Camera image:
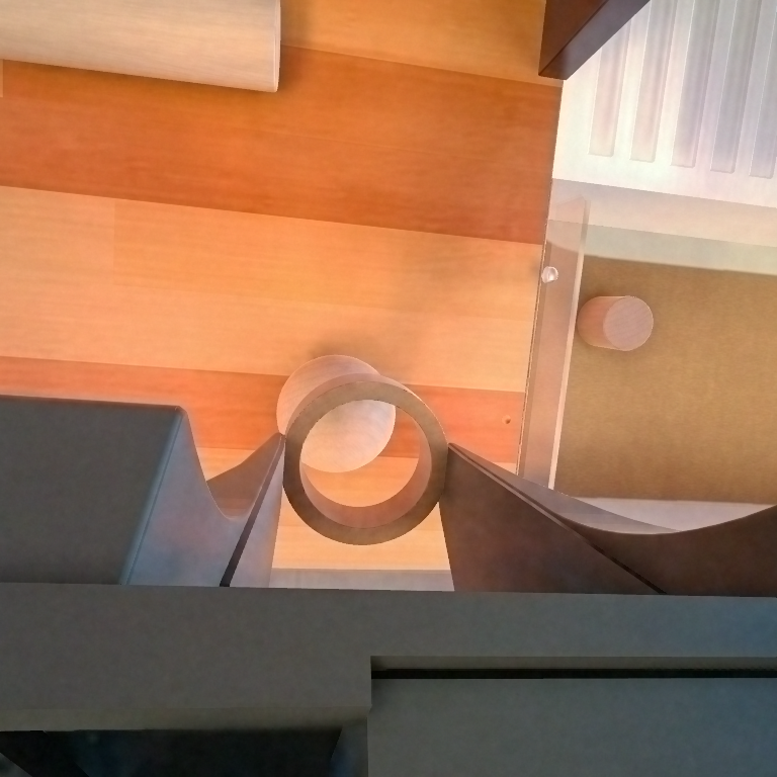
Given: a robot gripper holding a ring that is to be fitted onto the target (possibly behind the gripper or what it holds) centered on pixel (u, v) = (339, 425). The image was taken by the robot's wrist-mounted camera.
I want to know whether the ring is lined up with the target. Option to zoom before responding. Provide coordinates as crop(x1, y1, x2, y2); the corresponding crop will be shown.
crop(270, 300, 480, 510)
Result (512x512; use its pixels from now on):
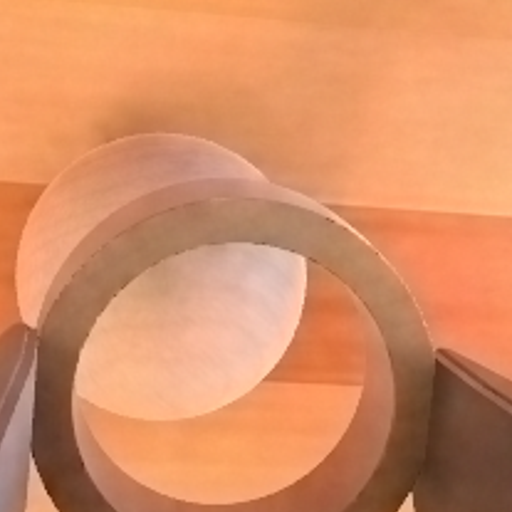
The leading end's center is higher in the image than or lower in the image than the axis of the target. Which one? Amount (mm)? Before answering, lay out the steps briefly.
Leading end at (222, 363), target at (170, 305)
Gap along the axis ≈ 29.6 mm
Pushed straight on, it lands at (199, 307)
Its miss has a component of 3.0 px down in the image
Scale that way ≈ 7.6 px/mm
Offset = 3.0 / 7.6 = 0.4 mm
=> lower, 0.4 mm
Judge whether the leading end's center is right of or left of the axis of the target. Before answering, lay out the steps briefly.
Leading end at (222, 363), target at (170, 305)
Gap along the axis ≈ 29.6 mm
Pushed straight on, it lands at (199, 307)
Its miss has a component of 28.9 px right
Scale that way ≈ 7.76 px/mm
Offset = 28.9 / 7.76 = 3.7 mm
=> right
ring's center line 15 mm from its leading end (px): (235, 401)
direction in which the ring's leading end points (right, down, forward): [-0.13, -0.15, 0.98]
